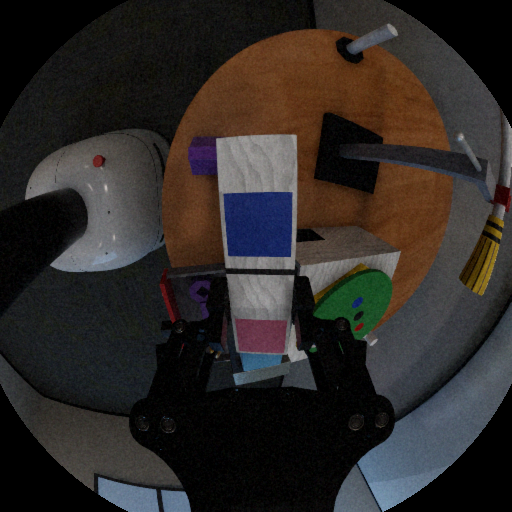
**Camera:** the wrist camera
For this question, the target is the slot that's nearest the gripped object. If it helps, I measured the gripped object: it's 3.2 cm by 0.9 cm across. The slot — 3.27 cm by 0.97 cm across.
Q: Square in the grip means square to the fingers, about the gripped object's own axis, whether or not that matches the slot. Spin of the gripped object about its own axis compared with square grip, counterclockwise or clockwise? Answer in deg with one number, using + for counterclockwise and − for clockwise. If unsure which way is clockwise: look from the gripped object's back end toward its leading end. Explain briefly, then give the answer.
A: Across its leading end, its midline runs from (237, 347) to (287, 349)
Square in the fingers, that would run from (237, 349) to (286, 348)
So it's rolled about 5° clockwise
So: -5

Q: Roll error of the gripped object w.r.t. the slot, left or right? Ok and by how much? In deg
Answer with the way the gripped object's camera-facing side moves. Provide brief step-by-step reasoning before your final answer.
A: Across its leading end, its midline runs from (237, 347) to (287, 349)
Matched to the slot, that would run from (237, 353) to (285, 343)
So it's rolled about 19° left
So: 19° left

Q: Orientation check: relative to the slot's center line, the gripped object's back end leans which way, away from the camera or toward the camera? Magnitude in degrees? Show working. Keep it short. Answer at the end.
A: If it were straight, the gripped object would be seen about 36° from end-on
It's seen about 40° from end-on
Its back end leans 40 - 36 = 4° away from the camera, so its leading end points toward the camera
So: 4° away

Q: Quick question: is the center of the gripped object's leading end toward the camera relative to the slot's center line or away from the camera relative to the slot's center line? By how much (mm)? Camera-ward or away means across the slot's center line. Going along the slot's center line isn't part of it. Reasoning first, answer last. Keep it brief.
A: Leading end at (262, 349), slot at (258, 357)
Gap along the axis ≈ 41.2 mm
Pushed straight in, it lands at (262, 377)
Its miss has a component of 20.0 px toward the camera
Scale that way ≈ 0.99 px/mm
Offset = 20.0 / 0.99 = 20.2 mm
So: 20.2 mm toward

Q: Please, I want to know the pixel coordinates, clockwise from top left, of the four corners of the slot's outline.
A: (238, 356), (274, 349), (277, 357), (240, 365)

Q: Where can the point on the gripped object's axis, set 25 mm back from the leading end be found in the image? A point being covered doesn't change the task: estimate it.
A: (261, 321)

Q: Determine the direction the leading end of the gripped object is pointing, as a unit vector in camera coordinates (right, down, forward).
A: [0.03, 0.92, 0.39]

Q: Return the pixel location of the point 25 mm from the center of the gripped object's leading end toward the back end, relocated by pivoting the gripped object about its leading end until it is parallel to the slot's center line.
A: (262, 323)
